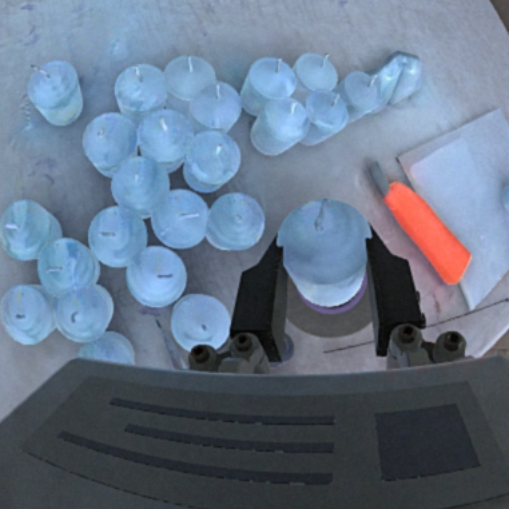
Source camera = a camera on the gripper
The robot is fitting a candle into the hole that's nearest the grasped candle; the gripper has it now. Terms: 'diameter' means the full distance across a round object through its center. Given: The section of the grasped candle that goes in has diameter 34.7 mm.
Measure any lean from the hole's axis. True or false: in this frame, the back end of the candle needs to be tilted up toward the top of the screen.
False
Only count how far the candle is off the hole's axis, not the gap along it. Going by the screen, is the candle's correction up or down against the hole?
The correction is up on the screen.
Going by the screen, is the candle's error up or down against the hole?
The error is down on the screen.
